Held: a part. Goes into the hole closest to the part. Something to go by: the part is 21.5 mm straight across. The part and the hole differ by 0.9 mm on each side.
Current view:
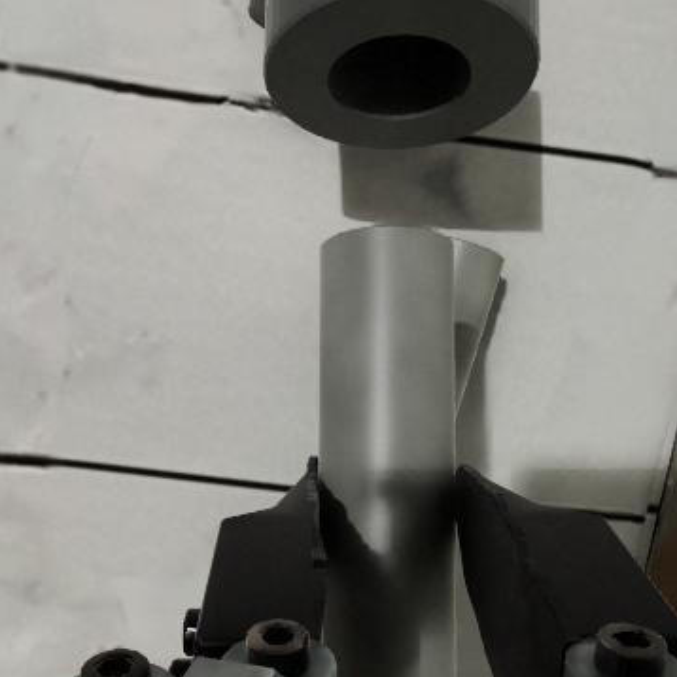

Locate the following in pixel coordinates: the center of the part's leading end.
[386, 247]

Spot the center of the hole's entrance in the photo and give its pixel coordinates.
[398, 81]

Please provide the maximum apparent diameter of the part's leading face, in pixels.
134 px

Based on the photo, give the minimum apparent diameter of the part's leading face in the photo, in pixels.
43 px

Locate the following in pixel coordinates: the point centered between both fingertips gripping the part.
[382, 476]

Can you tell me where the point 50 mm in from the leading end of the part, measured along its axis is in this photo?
[386, 557]

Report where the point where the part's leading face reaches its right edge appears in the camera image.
[453, 245]

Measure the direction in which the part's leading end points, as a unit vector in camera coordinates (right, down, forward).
[0.01, -1.00, 0.07]

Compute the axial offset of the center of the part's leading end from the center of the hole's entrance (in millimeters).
27.8 mm

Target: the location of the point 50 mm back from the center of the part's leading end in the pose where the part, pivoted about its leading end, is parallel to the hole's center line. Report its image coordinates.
[382, 557]

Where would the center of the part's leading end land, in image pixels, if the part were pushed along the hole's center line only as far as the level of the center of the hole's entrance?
[388, 88]

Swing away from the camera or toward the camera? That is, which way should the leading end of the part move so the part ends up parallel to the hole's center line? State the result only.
away

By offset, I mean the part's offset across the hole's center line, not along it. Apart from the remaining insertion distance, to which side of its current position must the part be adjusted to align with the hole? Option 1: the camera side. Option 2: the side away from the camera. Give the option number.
1

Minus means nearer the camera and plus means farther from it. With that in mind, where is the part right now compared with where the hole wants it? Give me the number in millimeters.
+2.0 mm

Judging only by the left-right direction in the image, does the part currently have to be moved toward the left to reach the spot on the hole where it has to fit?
No

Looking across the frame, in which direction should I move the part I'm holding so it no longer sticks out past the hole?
To the right.

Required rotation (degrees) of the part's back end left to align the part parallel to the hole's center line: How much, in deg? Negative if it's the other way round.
+1

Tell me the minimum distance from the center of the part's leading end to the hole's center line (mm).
2.6 mm

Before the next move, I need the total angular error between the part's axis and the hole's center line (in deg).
4 degrees
